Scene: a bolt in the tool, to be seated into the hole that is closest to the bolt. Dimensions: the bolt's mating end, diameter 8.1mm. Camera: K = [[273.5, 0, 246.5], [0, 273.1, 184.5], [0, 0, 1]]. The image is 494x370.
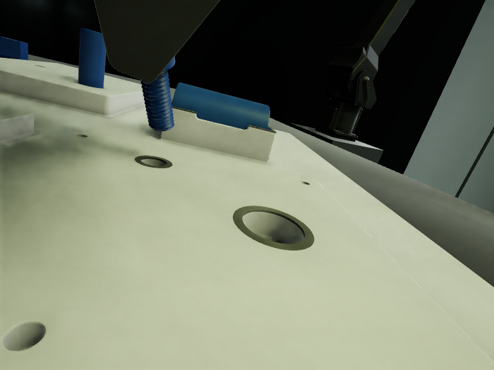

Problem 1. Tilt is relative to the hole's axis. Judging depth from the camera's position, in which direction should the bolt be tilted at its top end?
Away from the camera's position
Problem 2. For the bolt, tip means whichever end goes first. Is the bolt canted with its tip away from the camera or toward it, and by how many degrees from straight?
Tip away from the camera, 23°
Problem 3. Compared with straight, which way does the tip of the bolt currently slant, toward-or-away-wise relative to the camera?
Away from the camera
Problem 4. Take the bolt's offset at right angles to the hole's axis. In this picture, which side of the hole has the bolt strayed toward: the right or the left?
It has strayed toward the right.
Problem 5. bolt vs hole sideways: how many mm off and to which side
0.8 mm, right
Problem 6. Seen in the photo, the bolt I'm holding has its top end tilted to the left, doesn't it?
Yes
